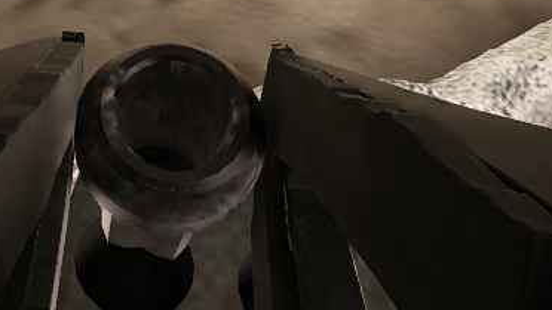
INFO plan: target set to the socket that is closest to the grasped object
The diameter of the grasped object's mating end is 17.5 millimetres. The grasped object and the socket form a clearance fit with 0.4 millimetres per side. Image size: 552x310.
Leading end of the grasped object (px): (152, 197)
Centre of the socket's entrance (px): (134, 262)
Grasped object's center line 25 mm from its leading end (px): (171, 123)
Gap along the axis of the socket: 22.4 mm
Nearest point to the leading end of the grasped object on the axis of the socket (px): (155, 180)
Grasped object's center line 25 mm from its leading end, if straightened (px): (183, 76)
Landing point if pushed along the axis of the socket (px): (131, 278)

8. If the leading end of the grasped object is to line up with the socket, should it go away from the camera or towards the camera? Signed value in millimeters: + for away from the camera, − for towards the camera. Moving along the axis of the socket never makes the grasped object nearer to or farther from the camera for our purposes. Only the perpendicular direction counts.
2.7

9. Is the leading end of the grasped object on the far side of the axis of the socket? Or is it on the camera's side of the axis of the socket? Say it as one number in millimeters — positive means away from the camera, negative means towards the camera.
-2.7

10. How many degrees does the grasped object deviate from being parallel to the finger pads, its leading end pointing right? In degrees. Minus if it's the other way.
-0.5

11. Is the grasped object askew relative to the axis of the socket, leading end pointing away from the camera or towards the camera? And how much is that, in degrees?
Away, 14.6°
